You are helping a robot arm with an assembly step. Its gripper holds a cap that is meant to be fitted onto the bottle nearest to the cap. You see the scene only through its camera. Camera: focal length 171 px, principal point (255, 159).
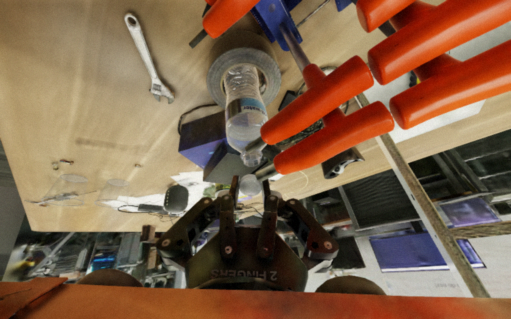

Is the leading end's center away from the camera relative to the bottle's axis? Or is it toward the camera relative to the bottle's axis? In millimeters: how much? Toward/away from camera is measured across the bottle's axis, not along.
Can't tell exactly from this view: probably between 5.0 mm toward and 7.0 mm away. I'd look again from closer, or from another side.
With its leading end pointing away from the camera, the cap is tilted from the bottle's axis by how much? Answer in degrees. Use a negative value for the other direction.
27
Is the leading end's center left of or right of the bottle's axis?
Left
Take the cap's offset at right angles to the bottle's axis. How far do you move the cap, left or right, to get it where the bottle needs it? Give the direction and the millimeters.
4.5 mm right
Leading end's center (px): (250, 182)
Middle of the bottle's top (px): (252, 162)
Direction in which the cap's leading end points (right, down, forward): [0.00, -0.56, 0.83]
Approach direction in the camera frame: [-0.11, -0.86, 0.49]
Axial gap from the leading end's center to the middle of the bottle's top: 26.7 mm
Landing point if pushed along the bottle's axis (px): (248, 163)
